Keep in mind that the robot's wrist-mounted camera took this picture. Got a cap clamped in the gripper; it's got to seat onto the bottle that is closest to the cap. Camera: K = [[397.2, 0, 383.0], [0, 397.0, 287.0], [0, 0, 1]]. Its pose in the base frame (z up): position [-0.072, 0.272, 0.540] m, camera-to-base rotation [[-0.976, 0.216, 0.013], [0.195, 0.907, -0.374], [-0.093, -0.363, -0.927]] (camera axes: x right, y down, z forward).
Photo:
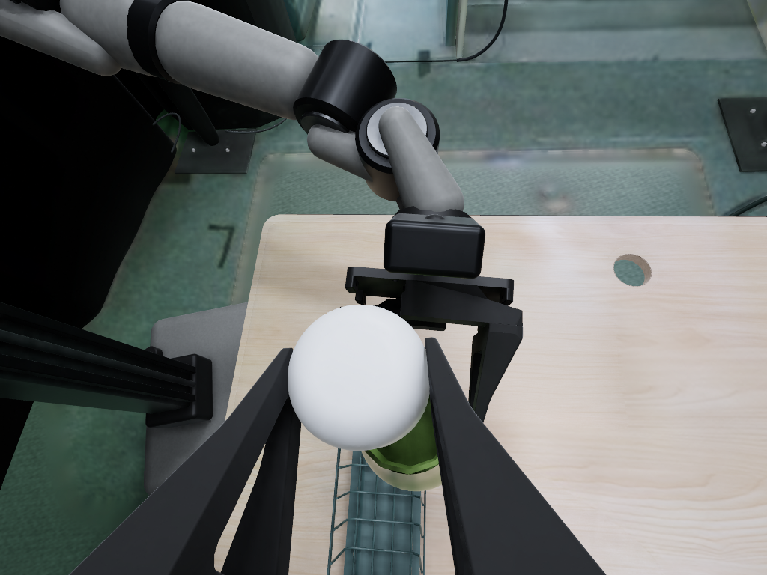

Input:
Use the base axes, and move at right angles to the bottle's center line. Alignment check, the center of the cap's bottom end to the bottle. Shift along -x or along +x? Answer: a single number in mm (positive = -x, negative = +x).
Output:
10.4
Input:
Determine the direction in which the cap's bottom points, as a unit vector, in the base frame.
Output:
[0.00, -0.01, -1.00]
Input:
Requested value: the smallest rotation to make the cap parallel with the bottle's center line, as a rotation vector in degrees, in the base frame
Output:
[1, 0, 0]
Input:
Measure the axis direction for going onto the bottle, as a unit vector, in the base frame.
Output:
[0.00, 0.00, -1.00]
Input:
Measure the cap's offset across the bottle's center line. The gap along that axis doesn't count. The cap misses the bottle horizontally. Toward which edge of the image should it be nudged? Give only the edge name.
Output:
right
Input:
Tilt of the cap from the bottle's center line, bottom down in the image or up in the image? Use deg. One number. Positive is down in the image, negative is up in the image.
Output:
-1
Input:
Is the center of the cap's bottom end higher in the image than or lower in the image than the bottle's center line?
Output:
Higher
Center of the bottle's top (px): (405, 414)
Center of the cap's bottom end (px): (367, 382)
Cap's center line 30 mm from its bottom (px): (353, 368)
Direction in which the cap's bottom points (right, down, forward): [0.09, 0.35, 0.93]
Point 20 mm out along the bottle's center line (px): (402, 410)
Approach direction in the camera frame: [0.09, 0.36, 0.93]
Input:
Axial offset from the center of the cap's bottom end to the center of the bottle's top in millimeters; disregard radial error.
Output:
Hard to tell from nearly end-on: roughly 0 to 12 mm. A side view would settle it.
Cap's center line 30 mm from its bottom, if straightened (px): (353, 366)
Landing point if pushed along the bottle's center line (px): (369, 384)
